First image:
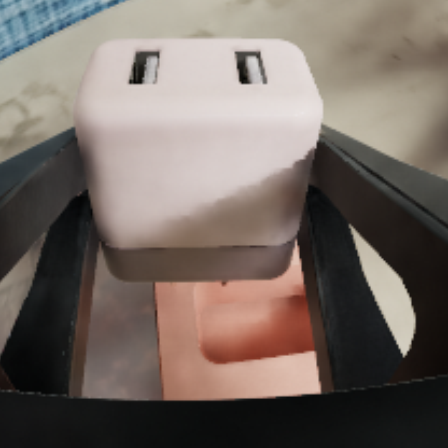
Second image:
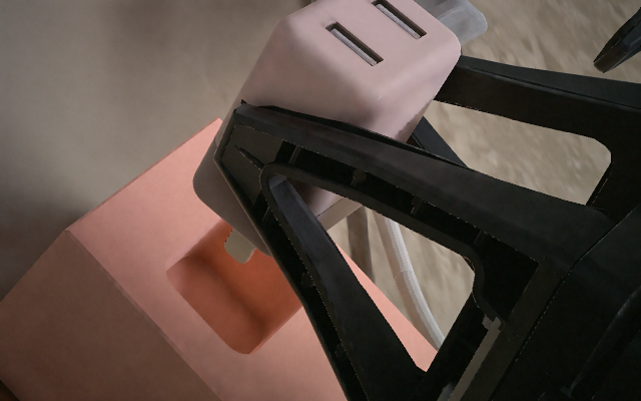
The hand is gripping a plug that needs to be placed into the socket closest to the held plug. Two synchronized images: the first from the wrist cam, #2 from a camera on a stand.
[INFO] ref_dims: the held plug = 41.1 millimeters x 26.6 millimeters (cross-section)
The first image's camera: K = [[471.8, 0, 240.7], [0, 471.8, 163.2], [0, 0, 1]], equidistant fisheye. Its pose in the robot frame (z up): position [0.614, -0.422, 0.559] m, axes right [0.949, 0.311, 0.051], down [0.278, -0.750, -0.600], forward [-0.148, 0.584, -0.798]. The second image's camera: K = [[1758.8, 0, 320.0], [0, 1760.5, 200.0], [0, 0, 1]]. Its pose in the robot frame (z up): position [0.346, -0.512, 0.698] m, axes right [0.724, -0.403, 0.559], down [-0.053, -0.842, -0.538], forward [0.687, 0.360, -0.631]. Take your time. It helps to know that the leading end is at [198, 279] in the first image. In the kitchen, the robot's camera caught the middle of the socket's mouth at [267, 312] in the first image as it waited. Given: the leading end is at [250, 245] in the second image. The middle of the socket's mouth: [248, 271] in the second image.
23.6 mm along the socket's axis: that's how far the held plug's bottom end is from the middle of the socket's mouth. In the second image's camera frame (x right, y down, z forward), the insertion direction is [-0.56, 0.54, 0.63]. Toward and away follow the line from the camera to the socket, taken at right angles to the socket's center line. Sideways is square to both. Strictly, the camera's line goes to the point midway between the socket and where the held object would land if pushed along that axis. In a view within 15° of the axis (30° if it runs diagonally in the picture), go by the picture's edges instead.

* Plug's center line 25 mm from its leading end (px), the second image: [298, 163]
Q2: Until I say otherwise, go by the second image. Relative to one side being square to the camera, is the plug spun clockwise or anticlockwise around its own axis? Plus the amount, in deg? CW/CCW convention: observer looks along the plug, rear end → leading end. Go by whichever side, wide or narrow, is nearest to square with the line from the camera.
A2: Clockwise, 15.9°
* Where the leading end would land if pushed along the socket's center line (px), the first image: [200, 308]
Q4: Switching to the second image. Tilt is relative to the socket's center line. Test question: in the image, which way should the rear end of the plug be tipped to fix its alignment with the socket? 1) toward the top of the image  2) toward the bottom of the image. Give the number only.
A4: 2
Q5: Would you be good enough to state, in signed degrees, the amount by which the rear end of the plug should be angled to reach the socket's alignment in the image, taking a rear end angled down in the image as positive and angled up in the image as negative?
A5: +11.9°
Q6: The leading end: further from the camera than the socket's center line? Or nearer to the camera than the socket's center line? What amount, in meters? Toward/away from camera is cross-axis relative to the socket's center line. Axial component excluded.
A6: Nearer, 0.020 m
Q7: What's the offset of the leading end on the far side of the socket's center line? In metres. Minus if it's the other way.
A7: -0.020
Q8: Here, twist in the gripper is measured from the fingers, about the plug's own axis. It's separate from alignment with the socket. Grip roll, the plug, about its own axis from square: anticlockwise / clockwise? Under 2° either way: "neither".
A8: neither
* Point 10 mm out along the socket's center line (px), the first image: [271, 300]
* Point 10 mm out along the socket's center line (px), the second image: [272, 249]
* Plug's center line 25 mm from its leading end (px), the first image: [197, 213]
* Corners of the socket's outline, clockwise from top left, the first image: [191, 276], [325, 261], [345, 345], [201, 366]
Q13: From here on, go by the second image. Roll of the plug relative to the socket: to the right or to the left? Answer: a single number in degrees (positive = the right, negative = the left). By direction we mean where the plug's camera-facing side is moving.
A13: -4.1
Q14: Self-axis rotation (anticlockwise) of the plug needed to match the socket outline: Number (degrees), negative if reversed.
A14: 4.1
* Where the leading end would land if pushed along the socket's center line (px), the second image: [193, 300]
